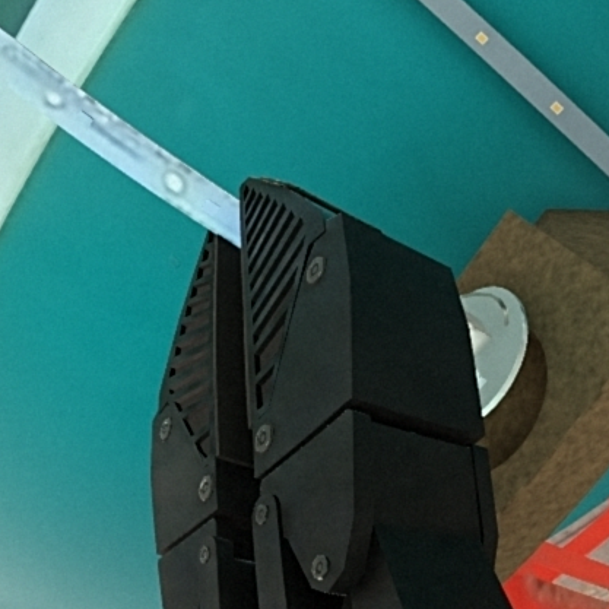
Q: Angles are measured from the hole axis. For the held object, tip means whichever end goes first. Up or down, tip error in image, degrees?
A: Down 3°
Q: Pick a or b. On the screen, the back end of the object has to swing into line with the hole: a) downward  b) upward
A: a
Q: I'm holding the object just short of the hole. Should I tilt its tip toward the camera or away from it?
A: Away from the camera.
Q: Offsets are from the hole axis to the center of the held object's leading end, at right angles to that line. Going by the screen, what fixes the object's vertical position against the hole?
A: Bring it lower
